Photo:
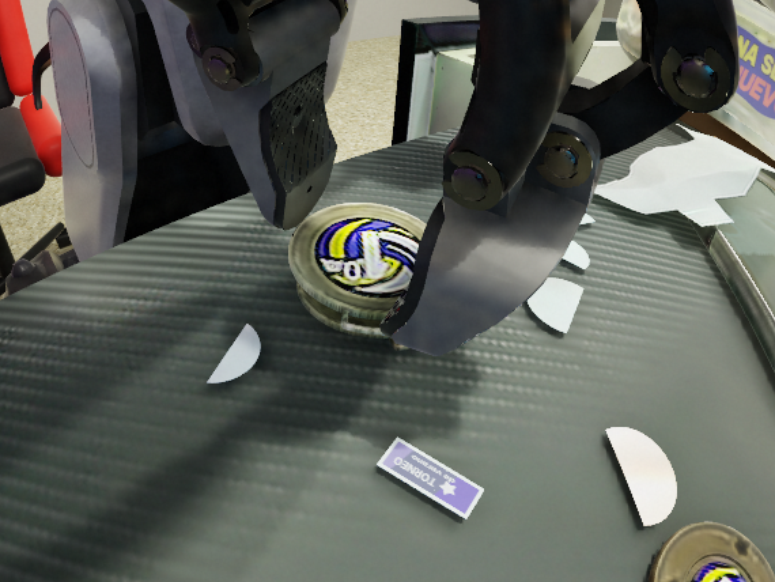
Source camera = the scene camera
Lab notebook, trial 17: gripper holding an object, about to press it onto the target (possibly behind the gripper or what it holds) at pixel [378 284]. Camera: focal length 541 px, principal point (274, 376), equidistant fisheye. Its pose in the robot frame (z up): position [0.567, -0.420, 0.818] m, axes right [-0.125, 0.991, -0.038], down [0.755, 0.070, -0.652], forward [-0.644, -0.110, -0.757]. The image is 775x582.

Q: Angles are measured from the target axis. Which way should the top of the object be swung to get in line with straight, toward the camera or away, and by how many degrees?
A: Away from the camera, 6°
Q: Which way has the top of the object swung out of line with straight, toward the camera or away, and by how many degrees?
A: Toward the camera, 6°
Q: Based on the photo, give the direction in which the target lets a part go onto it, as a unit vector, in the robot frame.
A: [0.00, 0.00, -1.00]
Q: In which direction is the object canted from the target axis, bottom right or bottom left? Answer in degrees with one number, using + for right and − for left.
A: -3
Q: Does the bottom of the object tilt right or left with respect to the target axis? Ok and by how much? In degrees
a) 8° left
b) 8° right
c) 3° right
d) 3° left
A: d
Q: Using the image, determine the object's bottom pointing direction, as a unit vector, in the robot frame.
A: [-0.11, -0.05, -0.99]
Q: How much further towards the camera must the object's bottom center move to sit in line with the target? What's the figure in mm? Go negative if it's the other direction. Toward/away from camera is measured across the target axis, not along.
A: -4.9
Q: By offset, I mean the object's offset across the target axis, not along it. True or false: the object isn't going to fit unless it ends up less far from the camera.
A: False
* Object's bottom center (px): (372, 264)
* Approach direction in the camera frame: [0.04, 0.65, 0.76]
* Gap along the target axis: 9.6 mm
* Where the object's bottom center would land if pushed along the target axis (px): (368, 295)
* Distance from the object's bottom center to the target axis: 5.3 mm
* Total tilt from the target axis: 7°
